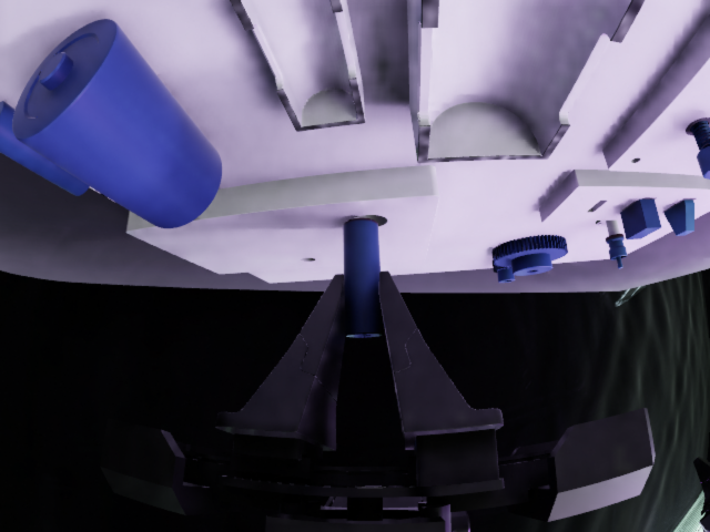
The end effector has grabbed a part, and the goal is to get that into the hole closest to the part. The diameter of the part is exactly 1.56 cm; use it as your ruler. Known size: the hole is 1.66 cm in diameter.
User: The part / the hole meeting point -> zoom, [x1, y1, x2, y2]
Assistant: [300, 170, 480, 350]
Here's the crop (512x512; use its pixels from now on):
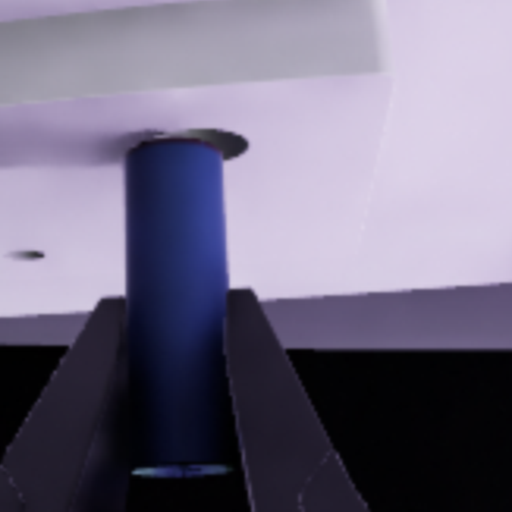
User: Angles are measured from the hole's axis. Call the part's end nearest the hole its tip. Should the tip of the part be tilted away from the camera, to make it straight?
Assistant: No
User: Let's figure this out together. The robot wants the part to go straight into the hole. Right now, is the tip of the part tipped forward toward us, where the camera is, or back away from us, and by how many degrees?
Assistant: Back away from us, 4 degrees.
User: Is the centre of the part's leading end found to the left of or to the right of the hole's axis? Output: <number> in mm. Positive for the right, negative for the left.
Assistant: -3.7
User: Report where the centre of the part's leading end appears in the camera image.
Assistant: (172, 155)
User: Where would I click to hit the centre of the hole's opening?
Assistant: (195, 148)
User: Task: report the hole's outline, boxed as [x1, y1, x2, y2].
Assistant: [143, 129, 248, 166]
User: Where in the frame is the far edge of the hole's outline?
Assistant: (196, 166)
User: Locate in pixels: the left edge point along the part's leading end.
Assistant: (123, 157)
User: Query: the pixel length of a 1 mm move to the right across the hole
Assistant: 6.3
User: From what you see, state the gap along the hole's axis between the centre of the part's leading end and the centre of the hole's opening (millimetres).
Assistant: 1.9
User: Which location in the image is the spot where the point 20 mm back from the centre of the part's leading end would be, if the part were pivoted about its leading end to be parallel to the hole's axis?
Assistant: (178, 280)
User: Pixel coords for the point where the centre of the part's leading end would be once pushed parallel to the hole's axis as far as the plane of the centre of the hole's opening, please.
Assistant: (172, 144)
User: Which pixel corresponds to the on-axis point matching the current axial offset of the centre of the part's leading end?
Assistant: (196, 160)
